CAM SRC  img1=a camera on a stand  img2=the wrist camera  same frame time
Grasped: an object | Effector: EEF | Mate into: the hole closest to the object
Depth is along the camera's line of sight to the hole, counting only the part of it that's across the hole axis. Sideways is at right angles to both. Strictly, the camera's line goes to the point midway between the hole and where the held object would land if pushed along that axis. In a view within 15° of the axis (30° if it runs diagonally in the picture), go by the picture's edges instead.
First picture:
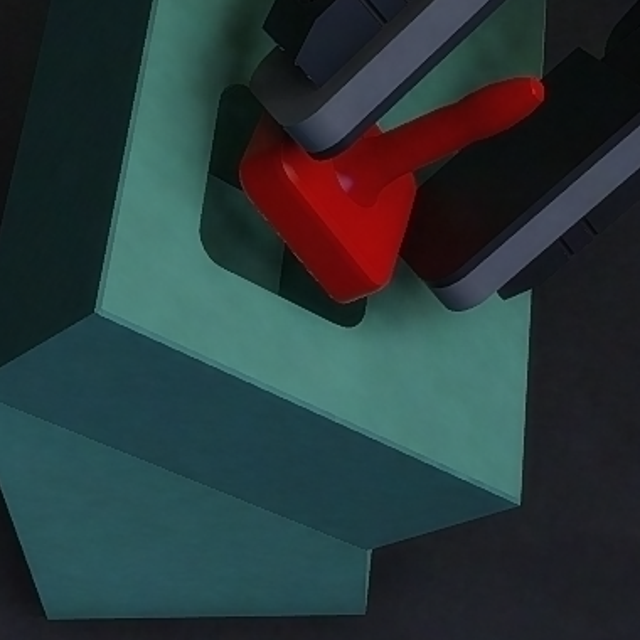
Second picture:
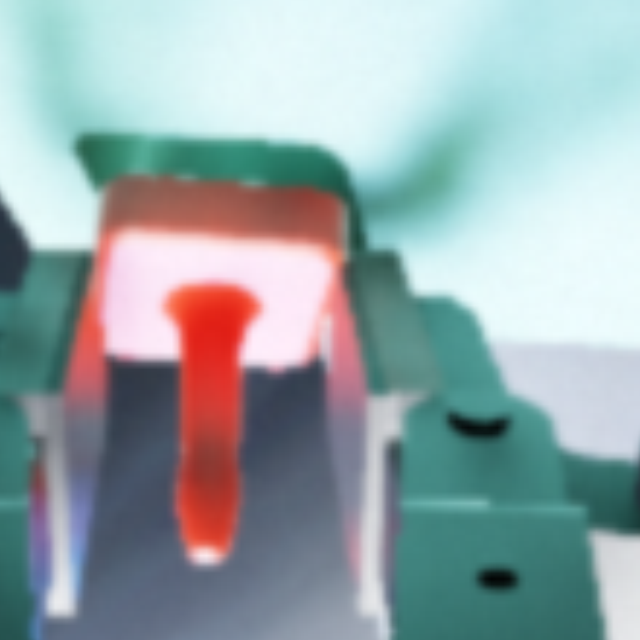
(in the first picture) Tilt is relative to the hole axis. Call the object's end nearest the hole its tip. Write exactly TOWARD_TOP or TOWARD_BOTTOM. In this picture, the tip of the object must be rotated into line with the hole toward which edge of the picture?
TOWARD_BOTTOM
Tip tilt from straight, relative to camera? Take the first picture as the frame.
11° toward the camera.
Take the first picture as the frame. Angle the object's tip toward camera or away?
away
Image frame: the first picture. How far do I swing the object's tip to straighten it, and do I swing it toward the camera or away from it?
11°, away from the camera
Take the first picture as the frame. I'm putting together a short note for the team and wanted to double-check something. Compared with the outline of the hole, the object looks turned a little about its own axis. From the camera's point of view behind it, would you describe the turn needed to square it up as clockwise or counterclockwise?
Counterclockwise
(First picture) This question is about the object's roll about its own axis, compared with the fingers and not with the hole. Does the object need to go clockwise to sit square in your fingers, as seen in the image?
No
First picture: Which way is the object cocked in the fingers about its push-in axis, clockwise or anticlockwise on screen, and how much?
clockwise, 7°
